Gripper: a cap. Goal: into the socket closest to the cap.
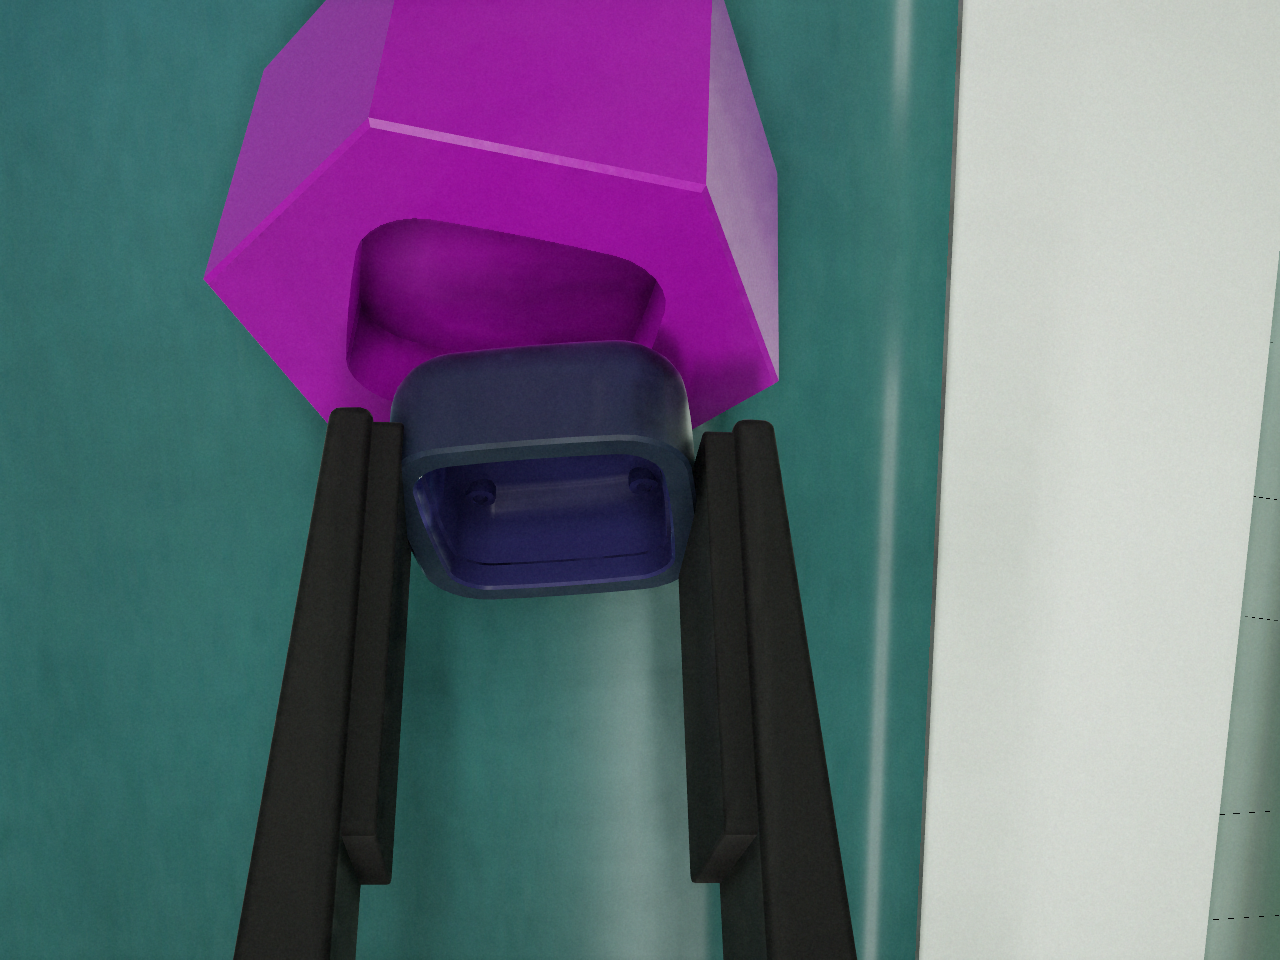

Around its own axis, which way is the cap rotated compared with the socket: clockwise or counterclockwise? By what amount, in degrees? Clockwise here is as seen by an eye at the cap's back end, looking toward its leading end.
Counterclockwise, 18 degrees
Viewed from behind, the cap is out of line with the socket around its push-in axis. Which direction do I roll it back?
Clockwise
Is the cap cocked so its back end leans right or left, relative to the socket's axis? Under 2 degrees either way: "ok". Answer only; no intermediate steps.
Right
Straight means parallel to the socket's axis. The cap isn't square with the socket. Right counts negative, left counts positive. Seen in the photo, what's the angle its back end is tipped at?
-5°
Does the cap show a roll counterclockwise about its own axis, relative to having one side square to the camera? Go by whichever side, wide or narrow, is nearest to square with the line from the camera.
Yes
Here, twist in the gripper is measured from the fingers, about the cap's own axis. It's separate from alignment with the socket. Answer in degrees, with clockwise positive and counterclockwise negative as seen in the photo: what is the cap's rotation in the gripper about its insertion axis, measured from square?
-11°
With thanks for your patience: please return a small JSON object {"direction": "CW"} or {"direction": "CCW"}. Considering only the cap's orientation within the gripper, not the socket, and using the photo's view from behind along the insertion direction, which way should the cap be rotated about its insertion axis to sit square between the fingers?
{"direction": "CW"}
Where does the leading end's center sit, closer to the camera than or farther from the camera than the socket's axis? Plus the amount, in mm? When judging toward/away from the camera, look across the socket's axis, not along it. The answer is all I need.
Farther, 8.4 mm
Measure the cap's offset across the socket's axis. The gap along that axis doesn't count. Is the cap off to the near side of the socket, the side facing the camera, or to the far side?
far
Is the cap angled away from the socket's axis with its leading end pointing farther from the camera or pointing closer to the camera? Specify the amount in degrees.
Farther, 1 degree
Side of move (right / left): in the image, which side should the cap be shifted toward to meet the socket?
Left
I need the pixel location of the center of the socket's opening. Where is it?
(500, 335)
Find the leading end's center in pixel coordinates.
(550, 409)
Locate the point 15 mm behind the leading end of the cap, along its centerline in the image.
(550, 524)
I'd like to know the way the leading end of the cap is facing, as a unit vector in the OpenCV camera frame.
[-0.03, -0.84, 0.54]
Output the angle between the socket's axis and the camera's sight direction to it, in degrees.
52 degrees
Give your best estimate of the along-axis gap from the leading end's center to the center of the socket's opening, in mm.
2.9 mm
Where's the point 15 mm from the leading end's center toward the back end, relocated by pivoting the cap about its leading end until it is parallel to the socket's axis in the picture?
(538, 525)
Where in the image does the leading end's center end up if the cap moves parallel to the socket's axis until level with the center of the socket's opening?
(552, 388)
